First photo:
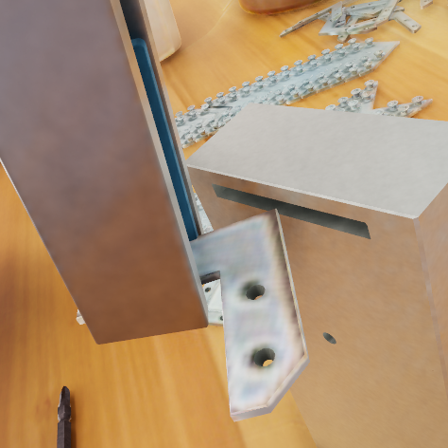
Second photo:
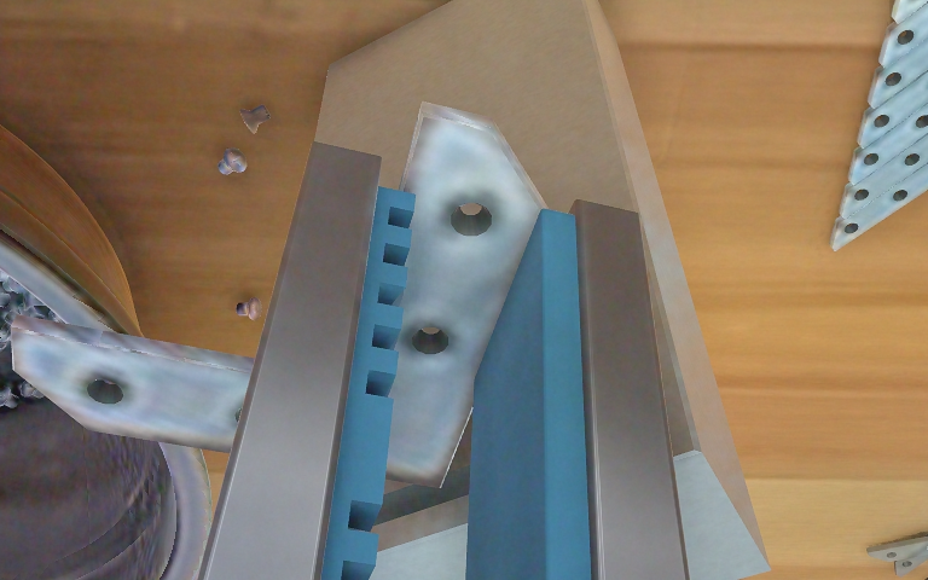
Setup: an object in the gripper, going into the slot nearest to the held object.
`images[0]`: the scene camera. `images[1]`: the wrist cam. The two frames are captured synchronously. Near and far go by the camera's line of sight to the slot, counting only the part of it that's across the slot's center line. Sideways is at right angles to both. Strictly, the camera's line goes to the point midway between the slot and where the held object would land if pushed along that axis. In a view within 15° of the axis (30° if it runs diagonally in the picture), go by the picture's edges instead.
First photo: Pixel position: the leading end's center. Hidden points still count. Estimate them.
(277, 211)
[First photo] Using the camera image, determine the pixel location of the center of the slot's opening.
(281, 208)
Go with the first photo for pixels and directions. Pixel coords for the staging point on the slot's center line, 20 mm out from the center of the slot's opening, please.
(217, 273)
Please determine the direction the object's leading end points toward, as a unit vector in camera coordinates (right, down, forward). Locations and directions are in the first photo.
[0.65, -0.69, 0.31]
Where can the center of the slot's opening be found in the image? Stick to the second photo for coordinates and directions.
(444, 487)
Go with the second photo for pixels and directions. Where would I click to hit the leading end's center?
(441, 482)
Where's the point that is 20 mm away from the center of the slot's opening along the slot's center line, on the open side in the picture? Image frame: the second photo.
(347, 383)
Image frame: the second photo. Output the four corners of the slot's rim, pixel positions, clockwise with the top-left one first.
(297, 524), (609, 416), (614, 445), (293, 553)
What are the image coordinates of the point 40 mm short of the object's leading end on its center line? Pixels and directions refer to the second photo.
(208, 233)
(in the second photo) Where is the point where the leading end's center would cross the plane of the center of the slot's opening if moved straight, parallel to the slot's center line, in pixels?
(445, 487)
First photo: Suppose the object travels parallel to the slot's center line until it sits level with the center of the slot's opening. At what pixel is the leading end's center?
(280, 207)
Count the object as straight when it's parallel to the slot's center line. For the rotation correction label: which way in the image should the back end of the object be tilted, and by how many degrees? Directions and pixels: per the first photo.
Left, 2°
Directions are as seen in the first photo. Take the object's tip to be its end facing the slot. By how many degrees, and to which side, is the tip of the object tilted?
2° to the left
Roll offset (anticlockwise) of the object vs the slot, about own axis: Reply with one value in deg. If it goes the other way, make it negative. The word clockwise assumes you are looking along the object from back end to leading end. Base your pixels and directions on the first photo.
1
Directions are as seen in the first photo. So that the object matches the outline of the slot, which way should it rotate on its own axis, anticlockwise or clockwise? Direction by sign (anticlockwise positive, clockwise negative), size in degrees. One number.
-1
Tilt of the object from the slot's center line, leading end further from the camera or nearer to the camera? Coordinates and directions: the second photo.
Nearer
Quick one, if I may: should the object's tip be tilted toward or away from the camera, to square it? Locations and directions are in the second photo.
Away
